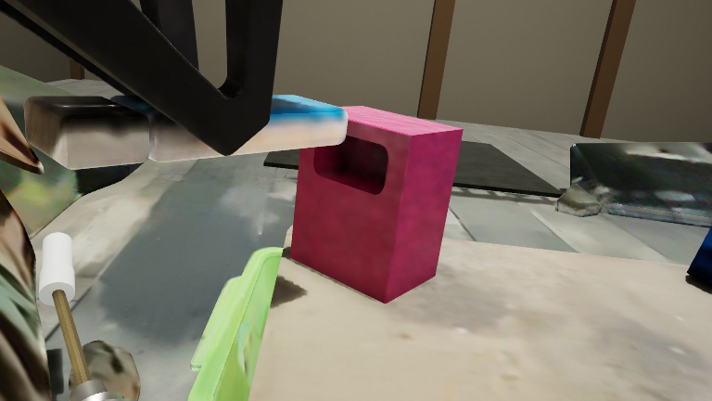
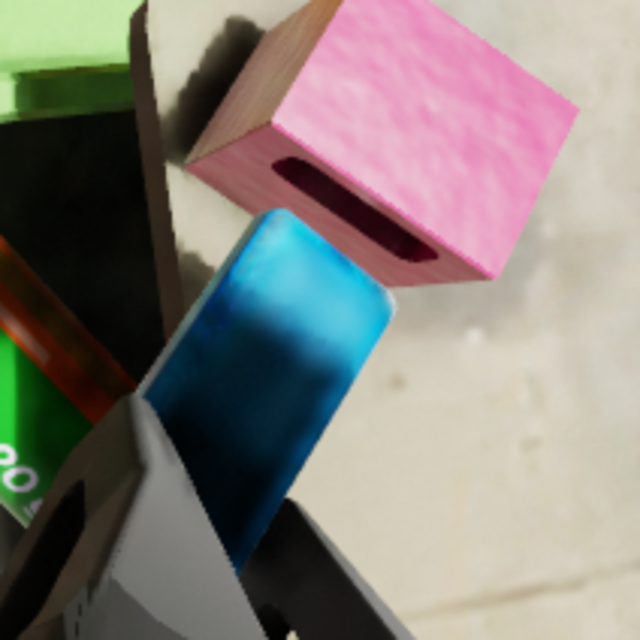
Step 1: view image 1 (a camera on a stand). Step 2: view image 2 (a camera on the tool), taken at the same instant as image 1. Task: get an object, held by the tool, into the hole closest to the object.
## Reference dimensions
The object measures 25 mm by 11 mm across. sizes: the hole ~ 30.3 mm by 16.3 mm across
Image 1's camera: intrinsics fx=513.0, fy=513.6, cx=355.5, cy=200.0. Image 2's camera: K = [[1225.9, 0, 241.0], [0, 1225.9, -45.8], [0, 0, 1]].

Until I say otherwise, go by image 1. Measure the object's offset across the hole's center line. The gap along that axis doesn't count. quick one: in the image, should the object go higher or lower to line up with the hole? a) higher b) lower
b
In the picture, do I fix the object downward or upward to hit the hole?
Fix it downward in the picture.
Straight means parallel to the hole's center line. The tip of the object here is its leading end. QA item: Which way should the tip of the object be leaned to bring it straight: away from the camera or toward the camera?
The tip should be leaned 4° away from the camera.
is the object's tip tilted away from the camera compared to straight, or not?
no
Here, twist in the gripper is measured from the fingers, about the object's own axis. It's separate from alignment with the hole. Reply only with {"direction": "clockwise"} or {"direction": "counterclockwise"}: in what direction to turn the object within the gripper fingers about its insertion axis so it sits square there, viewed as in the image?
{"direction": "clockwise"}
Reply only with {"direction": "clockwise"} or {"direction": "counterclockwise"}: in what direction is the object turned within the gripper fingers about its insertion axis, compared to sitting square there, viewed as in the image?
{"direction": "counterclockwise"}
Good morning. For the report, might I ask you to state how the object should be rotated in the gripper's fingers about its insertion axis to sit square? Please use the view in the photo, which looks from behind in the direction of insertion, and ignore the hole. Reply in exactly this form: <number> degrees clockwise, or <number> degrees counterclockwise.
8 degrees clockwise
